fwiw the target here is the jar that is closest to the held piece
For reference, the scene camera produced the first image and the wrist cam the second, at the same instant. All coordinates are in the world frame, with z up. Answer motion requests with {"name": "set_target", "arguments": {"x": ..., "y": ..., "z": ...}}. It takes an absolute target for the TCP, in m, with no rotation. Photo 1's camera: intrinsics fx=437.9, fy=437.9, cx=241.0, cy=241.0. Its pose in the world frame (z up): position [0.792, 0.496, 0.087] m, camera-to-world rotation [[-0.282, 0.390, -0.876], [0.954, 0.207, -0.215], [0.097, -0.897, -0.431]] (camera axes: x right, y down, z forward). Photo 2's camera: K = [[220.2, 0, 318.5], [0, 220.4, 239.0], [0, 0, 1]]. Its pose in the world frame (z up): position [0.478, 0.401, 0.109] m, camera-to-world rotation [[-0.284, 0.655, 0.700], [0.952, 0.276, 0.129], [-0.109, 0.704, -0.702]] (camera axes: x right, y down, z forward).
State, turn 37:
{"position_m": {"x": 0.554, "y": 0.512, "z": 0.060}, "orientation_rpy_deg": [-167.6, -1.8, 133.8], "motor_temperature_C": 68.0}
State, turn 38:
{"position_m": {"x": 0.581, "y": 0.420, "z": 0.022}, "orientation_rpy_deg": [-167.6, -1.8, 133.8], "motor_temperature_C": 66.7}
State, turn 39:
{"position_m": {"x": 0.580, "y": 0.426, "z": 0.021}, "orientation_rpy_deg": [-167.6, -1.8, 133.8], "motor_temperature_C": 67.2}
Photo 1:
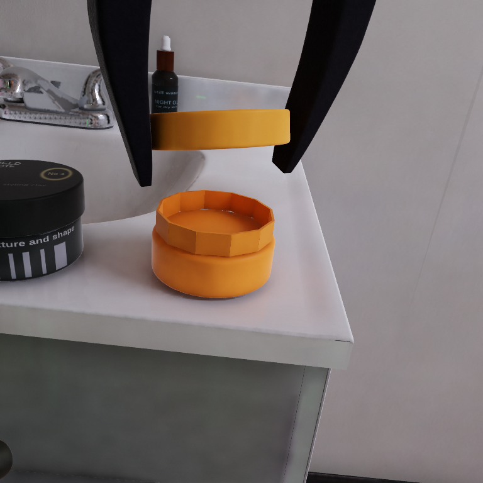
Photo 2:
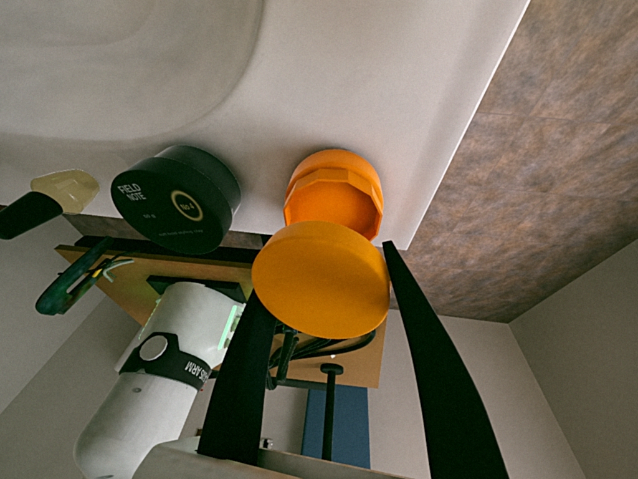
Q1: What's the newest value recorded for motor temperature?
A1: 67.2 C

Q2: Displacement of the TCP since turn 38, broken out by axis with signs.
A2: {"x": -0.001, "y": 0.006, "z": -0.001}

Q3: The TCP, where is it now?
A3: {"x": 0.580, "y": 0.426, "z": 0.021}
